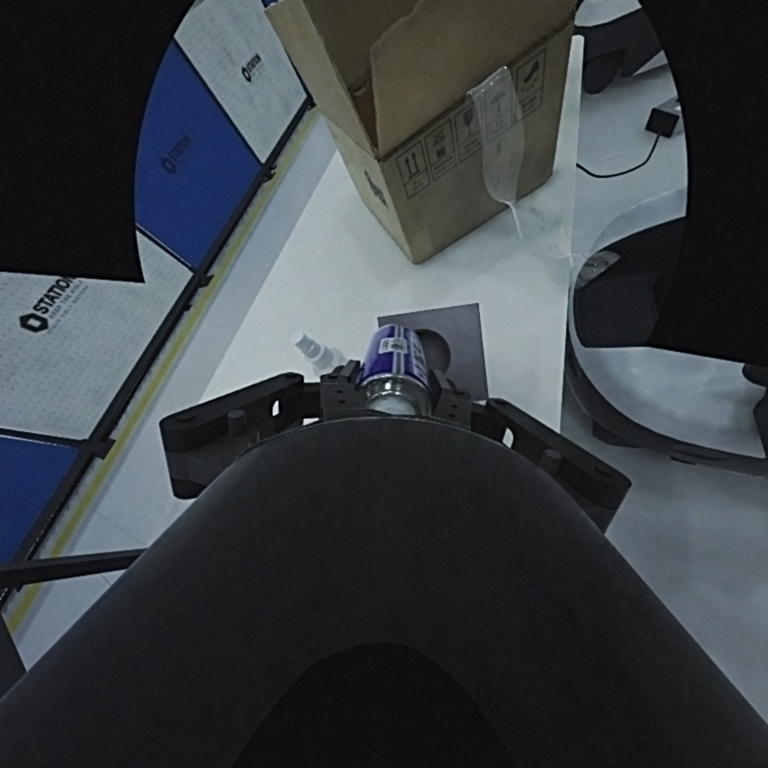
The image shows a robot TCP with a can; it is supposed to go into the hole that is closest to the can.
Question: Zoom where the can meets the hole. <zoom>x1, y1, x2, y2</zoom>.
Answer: <zoom>280, 210, 530, 460</zoom>
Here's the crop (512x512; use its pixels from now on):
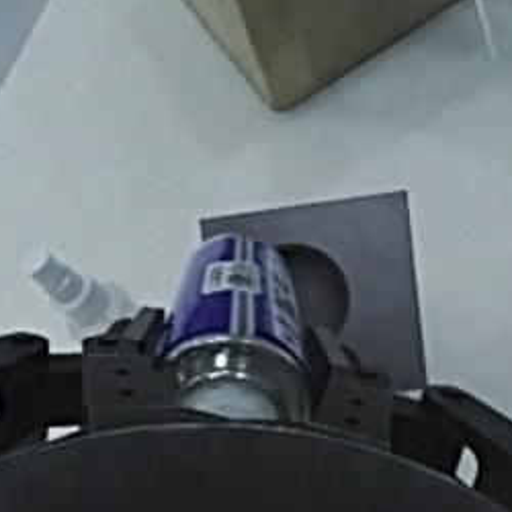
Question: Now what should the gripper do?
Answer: Tilt the can's tail end 25° up in the image, pivoting on its leading end. Move the can 24.2 mm right and 5.6 mm down in the image. Then slide it straight in.
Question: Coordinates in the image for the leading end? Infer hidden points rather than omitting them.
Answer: (235, 286)
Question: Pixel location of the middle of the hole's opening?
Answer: (291, 301)
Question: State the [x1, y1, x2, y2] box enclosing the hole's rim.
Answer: [234, 243, 349, 359]
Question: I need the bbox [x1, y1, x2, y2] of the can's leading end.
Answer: [180, 232, 290, 335]
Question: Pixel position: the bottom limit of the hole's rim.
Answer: (291, 359)
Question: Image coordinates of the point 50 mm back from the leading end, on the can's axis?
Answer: (231, 344)
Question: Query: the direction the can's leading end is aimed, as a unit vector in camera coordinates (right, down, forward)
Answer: [0.06, -0.48, 0.87]
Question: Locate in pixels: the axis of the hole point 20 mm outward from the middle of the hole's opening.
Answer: (297, 299)
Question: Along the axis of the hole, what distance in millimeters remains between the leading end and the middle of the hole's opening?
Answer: Unclear when looking along the axis: roughly 7 to 31 mm. A look from the side would settle it.
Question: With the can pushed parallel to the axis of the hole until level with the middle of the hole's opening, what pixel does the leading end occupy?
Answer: (235, 288)
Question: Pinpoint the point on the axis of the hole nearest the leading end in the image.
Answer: (295, 300)
